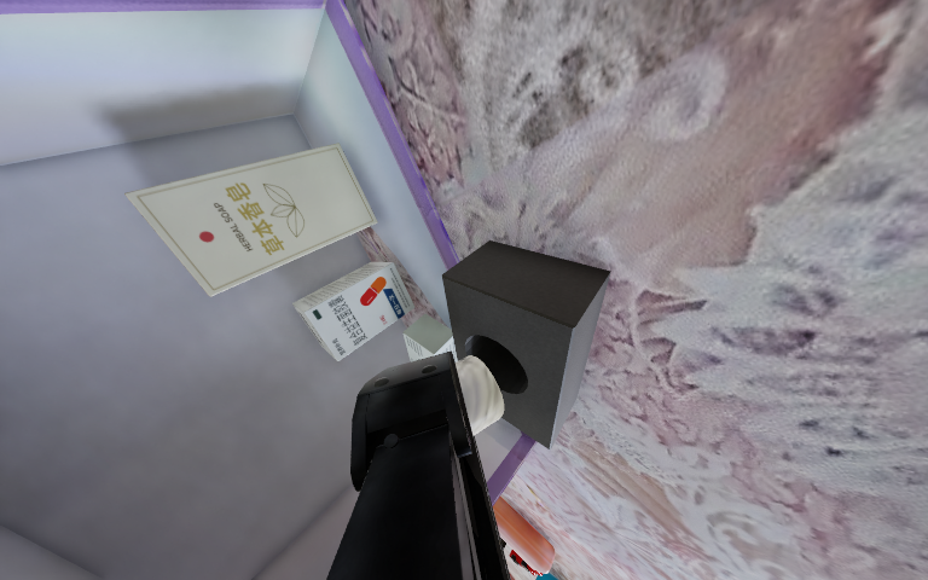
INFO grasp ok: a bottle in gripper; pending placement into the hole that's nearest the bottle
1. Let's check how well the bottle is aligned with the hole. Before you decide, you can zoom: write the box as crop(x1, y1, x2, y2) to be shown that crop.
crop(420, 320, 570, 470)
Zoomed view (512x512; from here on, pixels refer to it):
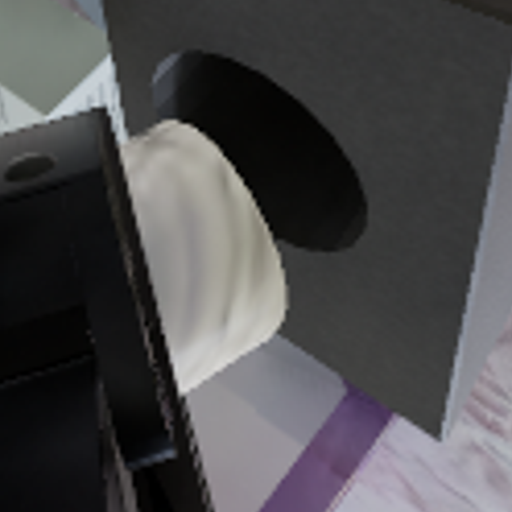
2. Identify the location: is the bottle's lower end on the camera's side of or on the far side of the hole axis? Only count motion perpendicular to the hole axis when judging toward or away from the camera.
far side
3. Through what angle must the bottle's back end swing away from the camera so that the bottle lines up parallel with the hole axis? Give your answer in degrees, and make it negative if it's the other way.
-6
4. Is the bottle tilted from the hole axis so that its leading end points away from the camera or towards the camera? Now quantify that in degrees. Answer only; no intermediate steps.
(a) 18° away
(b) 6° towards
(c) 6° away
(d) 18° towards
b
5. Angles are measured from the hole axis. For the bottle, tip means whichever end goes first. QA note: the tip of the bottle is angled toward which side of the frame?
Right
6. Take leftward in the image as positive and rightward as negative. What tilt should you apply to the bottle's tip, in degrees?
20°
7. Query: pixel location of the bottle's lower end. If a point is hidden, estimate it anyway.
x=227, y=217
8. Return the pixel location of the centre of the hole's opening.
x=252, y=153
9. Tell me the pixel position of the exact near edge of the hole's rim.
x=295, y=97
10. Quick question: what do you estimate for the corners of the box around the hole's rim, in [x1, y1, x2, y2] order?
[151, 51, 367, 250]
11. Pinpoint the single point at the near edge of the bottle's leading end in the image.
x=250, y=182
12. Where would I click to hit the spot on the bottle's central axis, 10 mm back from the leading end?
x=163, y=253
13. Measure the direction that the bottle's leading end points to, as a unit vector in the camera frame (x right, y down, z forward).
[0.86, -0.34, 0.38]
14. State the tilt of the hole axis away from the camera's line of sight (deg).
61
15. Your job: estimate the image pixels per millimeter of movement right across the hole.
7.5
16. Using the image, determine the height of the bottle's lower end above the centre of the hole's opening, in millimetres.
9
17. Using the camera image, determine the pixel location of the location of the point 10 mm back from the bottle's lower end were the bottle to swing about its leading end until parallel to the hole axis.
x=182, y=273
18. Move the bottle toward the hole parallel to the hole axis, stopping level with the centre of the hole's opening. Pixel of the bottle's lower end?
x=262, y=172
